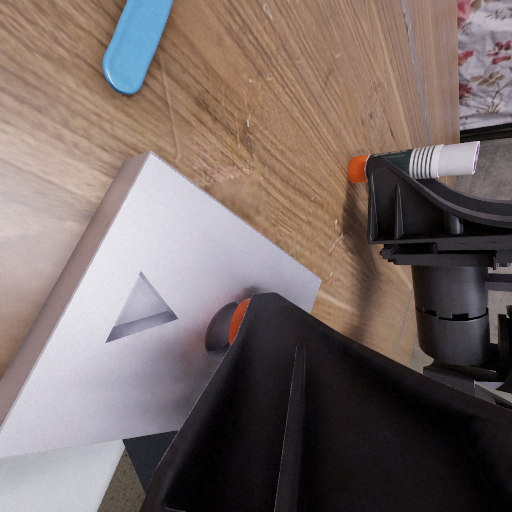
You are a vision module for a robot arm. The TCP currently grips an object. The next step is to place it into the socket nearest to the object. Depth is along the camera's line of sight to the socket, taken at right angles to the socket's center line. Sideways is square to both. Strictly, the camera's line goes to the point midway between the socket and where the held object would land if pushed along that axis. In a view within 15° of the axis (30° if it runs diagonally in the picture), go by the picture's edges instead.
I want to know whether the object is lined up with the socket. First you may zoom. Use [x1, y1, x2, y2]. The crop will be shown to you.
[140, 250, 300, 410]
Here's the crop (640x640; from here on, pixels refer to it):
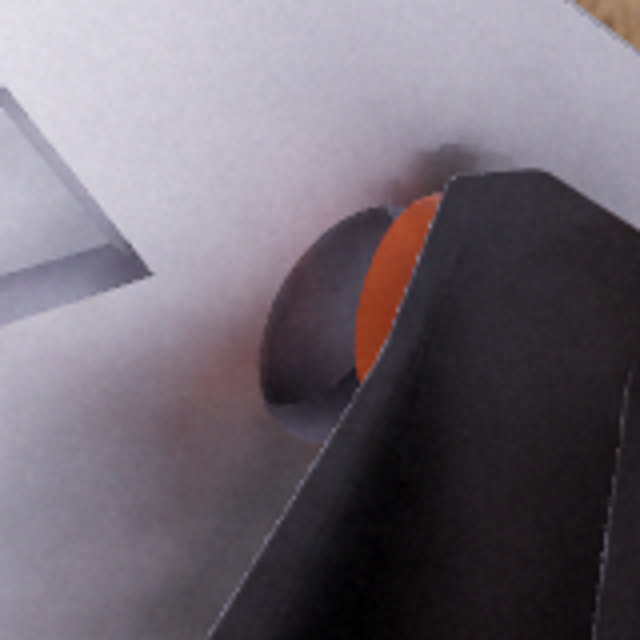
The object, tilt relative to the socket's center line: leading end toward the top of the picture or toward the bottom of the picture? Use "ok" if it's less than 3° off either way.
Down
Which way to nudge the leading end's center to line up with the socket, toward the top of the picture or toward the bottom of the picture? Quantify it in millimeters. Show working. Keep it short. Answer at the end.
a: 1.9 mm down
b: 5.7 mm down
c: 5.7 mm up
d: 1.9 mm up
Leading end at (422, 303), socket at (363, 323)
Gap along the axis ≈ 7.8 mm
Pushed straight in, it lands at (382, 281)
Its miss has a component of 46.0 px toward the top of the picture
Scale that way ≈ 8.1 px/mm
Offset = 46.0 / 8.1 = 5.7 mm
=> b
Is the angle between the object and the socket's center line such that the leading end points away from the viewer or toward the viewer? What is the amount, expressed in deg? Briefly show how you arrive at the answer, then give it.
If it were straight, the object would be seen about 49° from end-on
It's seen about 59° from end-on
Its tail end leans 59 - 49 = 10° away from the viewer, so its leading end points toward the viewer
=> Toward, 10°
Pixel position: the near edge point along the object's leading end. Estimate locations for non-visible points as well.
(369, 266)
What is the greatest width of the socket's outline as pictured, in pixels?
255 px
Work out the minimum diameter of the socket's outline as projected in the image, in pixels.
166 px
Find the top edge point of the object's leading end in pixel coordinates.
(457, 201)
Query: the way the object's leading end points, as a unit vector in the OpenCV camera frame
[-0.85, -0.07, 0.52]
